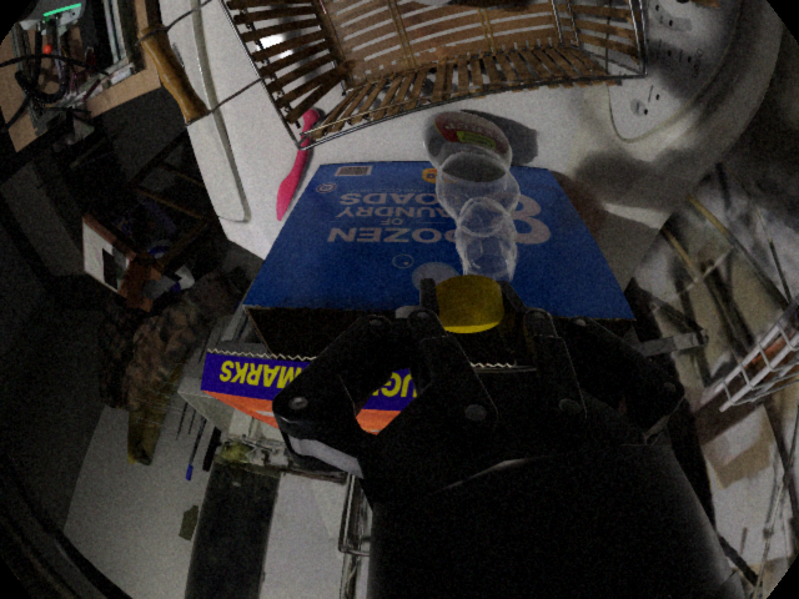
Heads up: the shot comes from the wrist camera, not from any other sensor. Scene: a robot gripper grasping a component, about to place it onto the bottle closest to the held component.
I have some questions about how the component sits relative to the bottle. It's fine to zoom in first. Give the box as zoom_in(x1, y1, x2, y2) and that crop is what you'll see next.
zoom_in(340, 170, 540, 370)
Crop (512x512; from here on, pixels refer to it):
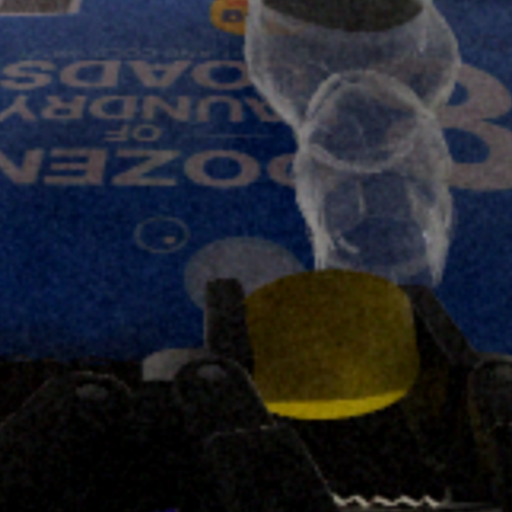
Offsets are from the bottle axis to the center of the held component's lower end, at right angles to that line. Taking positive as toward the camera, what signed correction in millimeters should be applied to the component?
-6.6 mm
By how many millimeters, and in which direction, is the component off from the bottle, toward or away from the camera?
6.6 mm toward the camera
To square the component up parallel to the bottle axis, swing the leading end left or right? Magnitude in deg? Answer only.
Right, 0.6 degrees
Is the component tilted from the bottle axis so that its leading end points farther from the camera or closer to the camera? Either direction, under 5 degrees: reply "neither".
Closer
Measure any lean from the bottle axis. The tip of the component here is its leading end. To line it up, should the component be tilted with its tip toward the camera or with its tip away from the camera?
Tilt it 13.9° with its tip away from the camera.
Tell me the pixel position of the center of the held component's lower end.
[323, 315]
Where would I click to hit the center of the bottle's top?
[382, 264]
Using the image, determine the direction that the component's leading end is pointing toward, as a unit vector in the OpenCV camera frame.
[0.01, -0.87, 0.49]
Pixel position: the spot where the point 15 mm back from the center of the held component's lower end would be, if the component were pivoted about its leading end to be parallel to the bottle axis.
[328, 374]
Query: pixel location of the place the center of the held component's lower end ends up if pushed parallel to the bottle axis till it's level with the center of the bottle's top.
[318, 250]
